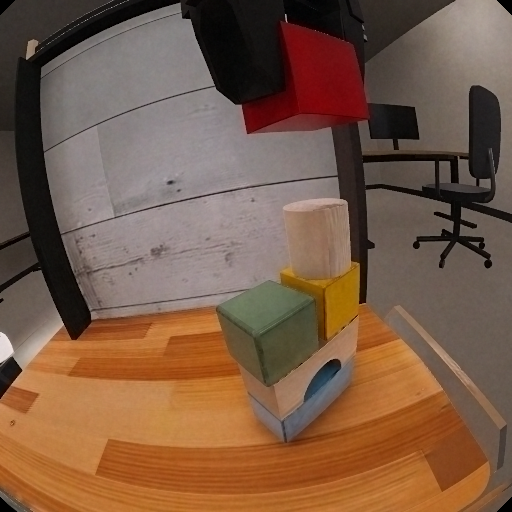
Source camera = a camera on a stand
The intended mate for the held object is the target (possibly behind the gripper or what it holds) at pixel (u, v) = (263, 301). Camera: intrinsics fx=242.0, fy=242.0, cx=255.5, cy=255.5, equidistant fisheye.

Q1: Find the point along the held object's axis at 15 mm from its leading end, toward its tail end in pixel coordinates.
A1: (300,82)
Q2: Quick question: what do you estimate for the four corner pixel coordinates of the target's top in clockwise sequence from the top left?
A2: (213,304), (269,277), (317,295), (255,335)
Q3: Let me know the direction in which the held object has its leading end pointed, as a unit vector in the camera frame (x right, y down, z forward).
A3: [0.17, 0.92, 0.35]
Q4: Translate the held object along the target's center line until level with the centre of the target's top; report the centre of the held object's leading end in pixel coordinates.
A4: (325,292)
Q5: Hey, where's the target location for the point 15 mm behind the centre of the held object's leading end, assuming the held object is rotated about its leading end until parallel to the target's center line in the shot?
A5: (300,83)
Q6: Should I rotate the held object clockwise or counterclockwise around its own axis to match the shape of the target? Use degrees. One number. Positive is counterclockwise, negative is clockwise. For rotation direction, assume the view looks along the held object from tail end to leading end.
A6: 7
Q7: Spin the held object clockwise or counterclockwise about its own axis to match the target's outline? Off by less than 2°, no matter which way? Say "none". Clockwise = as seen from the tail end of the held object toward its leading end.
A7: counterclockwise
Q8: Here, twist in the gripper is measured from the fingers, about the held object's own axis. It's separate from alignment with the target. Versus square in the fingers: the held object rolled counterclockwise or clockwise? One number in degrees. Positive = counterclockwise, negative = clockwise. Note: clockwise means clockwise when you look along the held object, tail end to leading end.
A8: -7
